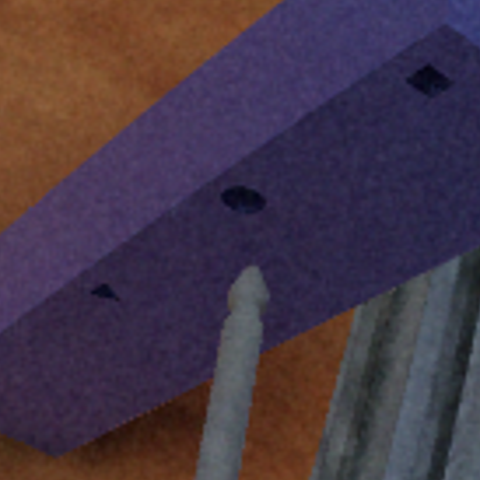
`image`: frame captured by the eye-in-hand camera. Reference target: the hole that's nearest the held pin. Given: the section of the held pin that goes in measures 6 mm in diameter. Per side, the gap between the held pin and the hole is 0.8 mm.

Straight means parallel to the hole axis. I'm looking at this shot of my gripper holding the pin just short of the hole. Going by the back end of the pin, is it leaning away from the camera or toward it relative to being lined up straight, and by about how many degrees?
Toward the camera, 9°
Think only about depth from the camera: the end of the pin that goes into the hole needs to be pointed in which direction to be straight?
Toward the camera
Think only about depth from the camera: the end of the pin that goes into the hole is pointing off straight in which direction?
Away from the camera
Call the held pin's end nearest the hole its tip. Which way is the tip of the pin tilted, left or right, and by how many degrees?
Left, 2 degrees
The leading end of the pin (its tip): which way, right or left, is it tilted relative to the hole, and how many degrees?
Left, 2°
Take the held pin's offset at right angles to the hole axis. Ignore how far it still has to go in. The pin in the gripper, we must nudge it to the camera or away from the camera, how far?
Away from the camera, 9.0 mm.
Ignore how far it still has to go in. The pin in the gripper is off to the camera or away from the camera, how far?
To the camera, 9.0 mm.
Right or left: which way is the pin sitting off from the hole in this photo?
right
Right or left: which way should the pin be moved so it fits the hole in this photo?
left
